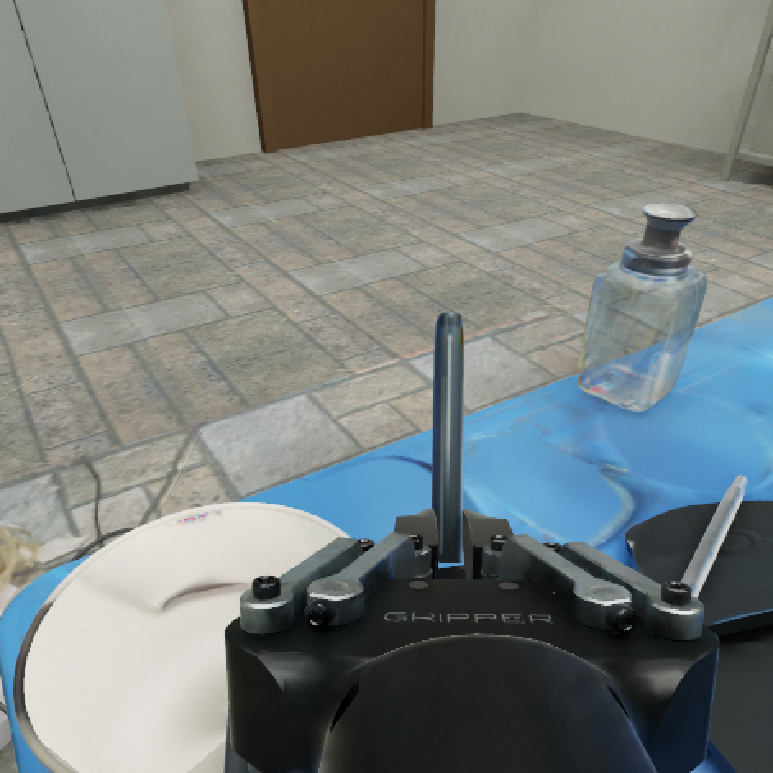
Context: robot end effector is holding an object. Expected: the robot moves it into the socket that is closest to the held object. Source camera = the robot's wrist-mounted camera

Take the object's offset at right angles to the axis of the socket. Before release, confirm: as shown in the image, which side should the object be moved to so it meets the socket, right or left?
Right
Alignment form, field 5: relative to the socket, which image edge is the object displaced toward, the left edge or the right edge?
Left edge
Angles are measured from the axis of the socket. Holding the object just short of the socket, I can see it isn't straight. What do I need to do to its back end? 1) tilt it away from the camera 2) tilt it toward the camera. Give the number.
2
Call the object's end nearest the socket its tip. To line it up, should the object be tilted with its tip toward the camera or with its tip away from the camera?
Tilt it 18.0° with its tip away from the camera.
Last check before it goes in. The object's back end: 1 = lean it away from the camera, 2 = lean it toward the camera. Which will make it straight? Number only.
2
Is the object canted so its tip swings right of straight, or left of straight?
Left
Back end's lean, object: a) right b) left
a
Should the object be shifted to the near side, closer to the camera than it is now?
Yes
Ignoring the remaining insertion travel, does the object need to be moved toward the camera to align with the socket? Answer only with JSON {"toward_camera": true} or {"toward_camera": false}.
{"toward_camera": true}
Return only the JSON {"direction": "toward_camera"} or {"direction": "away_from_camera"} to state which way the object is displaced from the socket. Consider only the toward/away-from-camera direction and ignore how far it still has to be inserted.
{"direction": "away_from_camera"}
